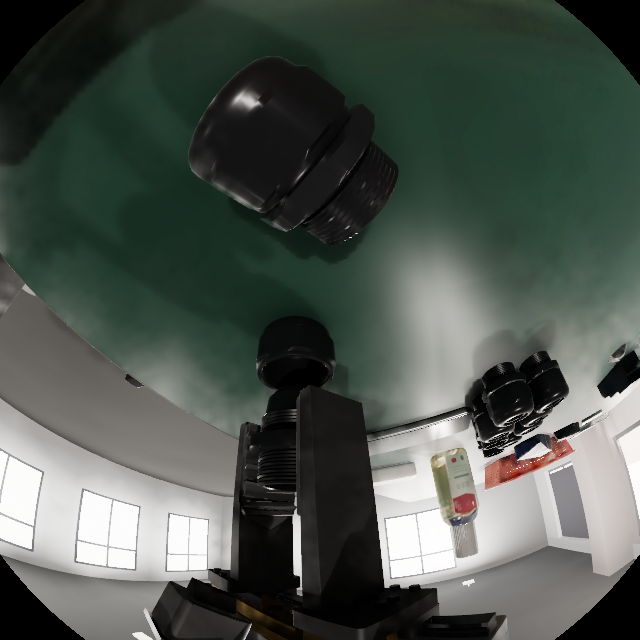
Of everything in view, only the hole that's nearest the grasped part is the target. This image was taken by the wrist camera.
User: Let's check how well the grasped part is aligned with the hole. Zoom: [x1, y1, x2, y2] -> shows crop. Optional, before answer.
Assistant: [210, 340, 410, 540]
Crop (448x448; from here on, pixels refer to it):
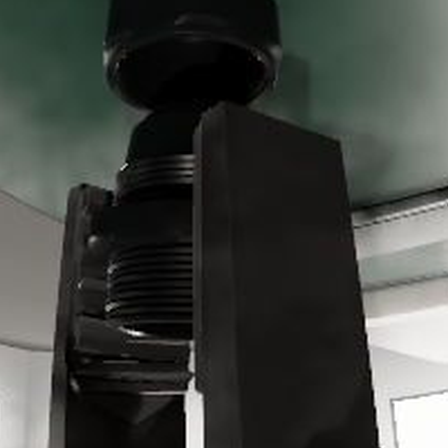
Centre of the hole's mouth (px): (191, 81)
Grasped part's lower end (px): (195, 121)
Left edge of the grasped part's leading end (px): (143, 120)
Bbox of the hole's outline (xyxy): [116, 38, 266, 115]
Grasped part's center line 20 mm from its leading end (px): (193, 208)
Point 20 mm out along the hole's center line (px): (191, 164)
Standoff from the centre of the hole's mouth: 8.3 mm
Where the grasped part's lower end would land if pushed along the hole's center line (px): (194, 88)

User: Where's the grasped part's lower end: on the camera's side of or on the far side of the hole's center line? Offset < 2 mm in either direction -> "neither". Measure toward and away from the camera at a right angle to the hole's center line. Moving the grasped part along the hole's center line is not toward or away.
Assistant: Far side

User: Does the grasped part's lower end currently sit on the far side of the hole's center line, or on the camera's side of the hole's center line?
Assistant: Far side
